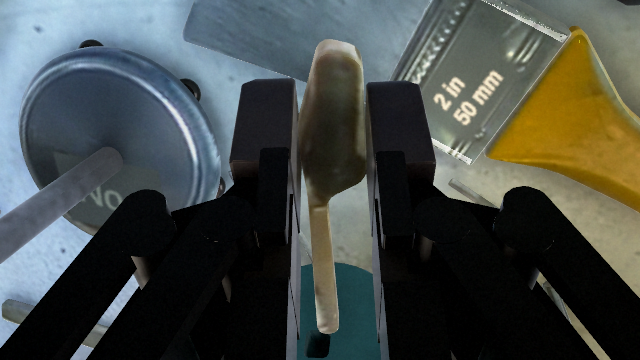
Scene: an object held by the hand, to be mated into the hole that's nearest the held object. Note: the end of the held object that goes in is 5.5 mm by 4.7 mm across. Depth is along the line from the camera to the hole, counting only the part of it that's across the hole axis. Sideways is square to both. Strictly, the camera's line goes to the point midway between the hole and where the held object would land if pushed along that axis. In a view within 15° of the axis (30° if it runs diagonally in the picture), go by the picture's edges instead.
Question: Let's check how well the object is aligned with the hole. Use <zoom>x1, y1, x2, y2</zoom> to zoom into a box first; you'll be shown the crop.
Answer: <zoom>290, 160, 490, 360</zoom>
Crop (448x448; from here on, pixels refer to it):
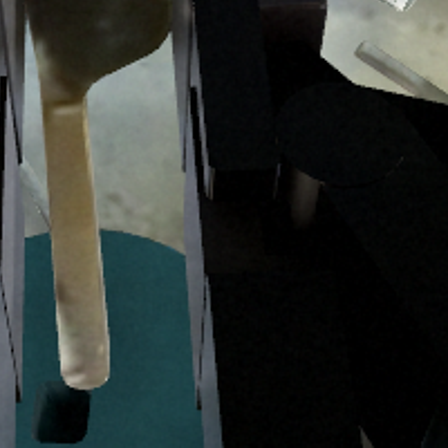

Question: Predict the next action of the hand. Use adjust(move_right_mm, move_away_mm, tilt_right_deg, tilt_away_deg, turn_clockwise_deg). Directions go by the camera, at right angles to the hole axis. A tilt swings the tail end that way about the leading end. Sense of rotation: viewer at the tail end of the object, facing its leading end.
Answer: adjust(-4.6, 12.4, -15, -8, 9)
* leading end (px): [86, 370]
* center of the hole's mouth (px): [61, 411]
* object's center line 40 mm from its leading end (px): [61, 51]
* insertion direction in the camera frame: [0.23, 0.60, 0.77]
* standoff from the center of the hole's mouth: 30 mm
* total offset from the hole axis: 13 mm
